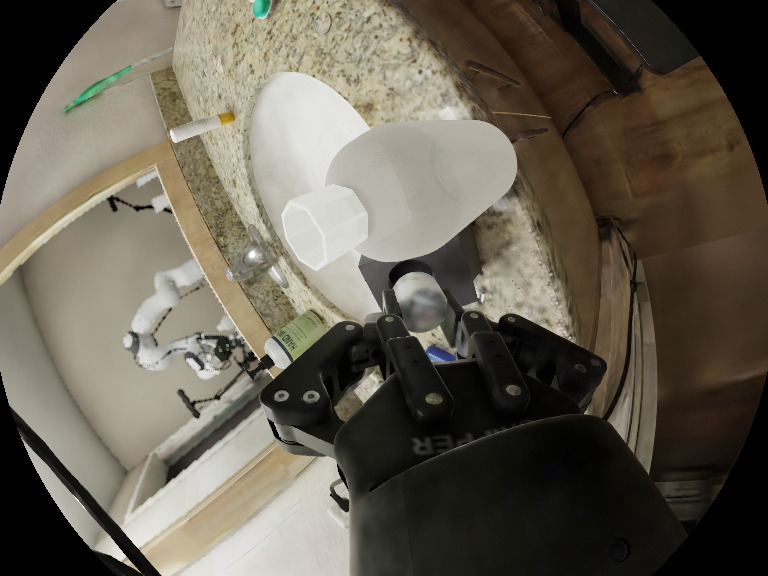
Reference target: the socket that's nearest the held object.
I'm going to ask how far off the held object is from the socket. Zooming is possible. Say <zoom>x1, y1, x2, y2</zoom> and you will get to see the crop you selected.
<zoom>370, 230, 470, 330</zoom>
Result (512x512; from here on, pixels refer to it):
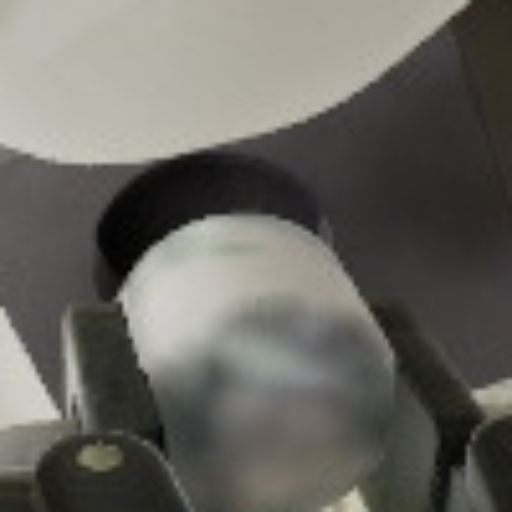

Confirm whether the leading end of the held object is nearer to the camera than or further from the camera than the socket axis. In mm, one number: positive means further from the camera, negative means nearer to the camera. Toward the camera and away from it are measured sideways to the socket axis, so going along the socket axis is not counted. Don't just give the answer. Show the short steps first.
Leading end at (234,329), socket at (212,261)
Gap along the axis ≈ 20.4 mm
Pushed straight in, it lands at (224,249)
Its miss has a component of 11.3 px nearer to the camera
Scale that way ≈ 6.41 px/mm
Offset = 11.3 / 6.41 = 1.8 mm
Answer: -1.8

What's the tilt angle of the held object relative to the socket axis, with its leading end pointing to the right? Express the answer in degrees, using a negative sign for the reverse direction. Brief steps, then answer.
Leading end at (234,329)
20 mm back along its center line: (267,410)
If it were straight, that would be at (246,424)
The difference has a component of 22.3 px to the right
At about 9.01 px/mm, that's 22.3 / 9.01 = 2.5 mm
Its rear end leans asin(2.5 / 20) = 7° that way, so its leading end points to the left
Answer: -7

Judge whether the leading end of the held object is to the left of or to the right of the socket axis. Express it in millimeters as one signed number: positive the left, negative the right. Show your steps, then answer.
Leading end at (234,329), socket at (212,261)
Gap along the axis ≈ 20.4 mm
Pushed straight in, it lands at (224,249)
Its miss has a component of 12.8 px to the right
Scale that way ≈ 7.34 px/mm
Offset = 12.8 / 7.34 = 1.7 mm
Answer: -1.7

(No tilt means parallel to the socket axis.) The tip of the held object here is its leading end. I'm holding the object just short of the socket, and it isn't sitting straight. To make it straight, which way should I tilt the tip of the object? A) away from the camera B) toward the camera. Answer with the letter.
B

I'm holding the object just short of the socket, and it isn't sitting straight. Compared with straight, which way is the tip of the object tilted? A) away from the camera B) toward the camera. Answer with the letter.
A

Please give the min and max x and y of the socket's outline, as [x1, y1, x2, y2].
[91, 151, 333, 363]

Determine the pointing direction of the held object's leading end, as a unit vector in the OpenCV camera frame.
[-0.08, -0.43, 0.90]
